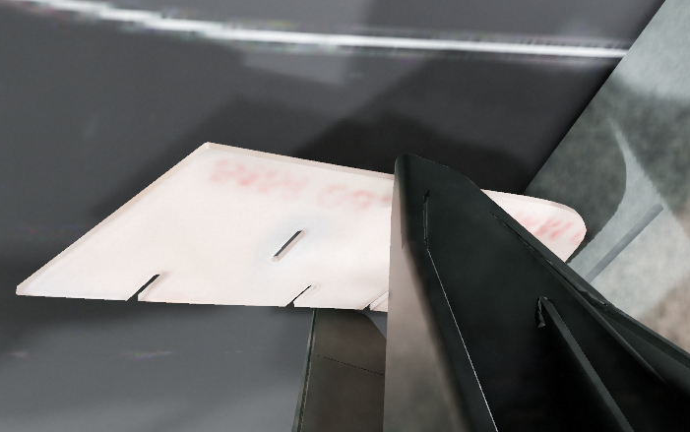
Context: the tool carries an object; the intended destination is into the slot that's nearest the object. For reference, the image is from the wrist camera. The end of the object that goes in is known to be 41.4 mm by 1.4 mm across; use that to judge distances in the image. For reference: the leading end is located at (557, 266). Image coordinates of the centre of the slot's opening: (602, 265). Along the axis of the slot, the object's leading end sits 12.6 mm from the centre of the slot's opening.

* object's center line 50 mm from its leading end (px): (348, 256)
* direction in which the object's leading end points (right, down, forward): [0.92, 0.04, 0.39]
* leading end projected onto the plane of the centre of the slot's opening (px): (601, 268)
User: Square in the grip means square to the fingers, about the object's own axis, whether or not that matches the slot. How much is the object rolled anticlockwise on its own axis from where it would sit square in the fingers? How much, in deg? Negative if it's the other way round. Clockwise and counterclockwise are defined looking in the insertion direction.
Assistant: -4
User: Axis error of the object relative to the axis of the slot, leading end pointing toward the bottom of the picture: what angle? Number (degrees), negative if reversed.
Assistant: 0
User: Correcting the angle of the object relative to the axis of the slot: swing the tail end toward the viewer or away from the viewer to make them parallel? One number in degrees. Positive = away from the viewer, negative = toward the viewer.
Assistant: 0
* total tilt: 0 deg
